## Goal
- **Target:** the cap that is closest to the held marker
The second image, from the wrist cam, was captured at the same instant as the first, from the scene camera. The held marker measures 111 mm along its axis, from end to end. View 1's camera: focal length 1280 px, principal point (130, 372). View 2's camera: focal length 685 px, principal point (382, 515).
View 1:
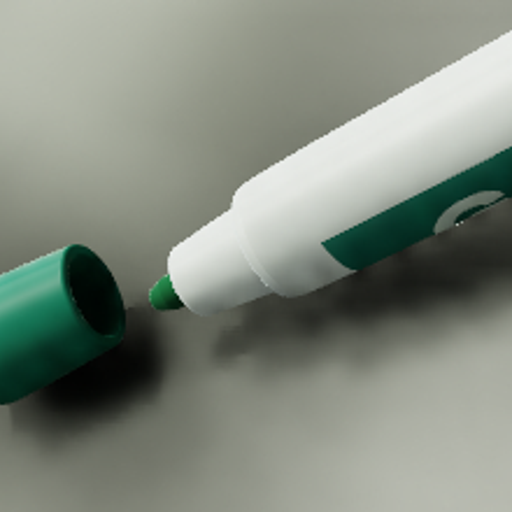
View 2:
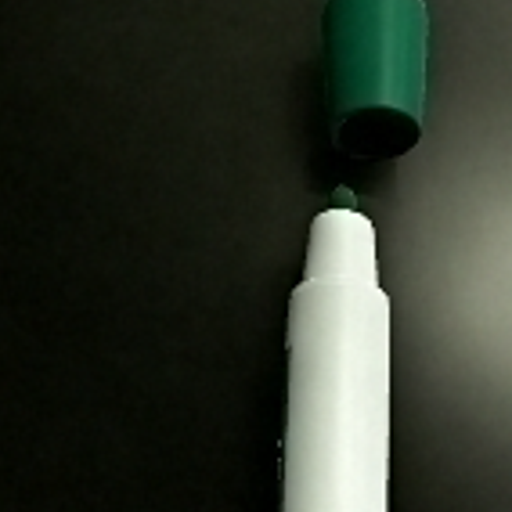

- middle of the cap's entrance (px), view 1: (95, 294)
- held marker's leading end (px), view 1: (154, 301)
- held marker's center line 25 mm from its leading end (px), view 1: (293, 229)
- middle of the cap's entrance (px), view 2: (374, 136)
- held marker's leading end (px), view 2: (343, 191)
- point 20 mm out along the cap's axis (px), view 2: (372, 244)
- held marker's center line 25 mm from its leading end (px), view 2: (338, 322)
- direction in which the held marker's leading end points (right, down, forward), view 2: [0.02, -0.99, 0.16]
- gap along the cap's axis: 10 mm
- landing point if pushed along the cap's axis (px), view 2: (344, 135)
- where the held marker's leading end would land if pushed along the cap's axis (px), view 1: (99, 325)

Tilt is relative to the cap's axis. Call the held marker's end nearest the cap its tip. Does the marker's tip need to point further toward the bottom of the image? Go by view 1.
No

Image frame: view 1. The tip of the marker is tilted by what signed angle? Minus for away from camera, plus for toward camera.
-5°

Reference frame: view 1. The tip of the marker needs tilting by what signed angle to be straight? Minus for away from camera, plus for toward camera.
+5°

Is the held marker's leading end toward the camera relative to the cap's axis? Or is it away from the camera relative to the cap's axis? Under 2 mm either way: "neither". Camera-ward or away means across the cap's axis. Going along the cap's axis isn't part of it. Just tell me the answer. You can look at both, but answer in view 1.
toward

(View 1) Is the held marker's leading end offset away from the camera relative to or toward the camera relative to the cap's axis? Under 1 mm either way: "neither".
toward

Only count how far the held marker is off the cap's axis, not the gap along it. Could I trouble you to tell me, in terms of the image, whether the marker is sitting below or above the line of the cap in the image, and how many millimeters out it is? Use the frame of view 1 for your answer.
Below, 4 mm

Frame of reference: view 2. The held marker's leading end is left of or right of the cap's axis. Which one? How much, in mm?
5 mm left

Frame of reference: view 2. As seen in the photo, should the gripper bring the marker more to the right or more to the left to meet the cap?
It should bring it more to the right.
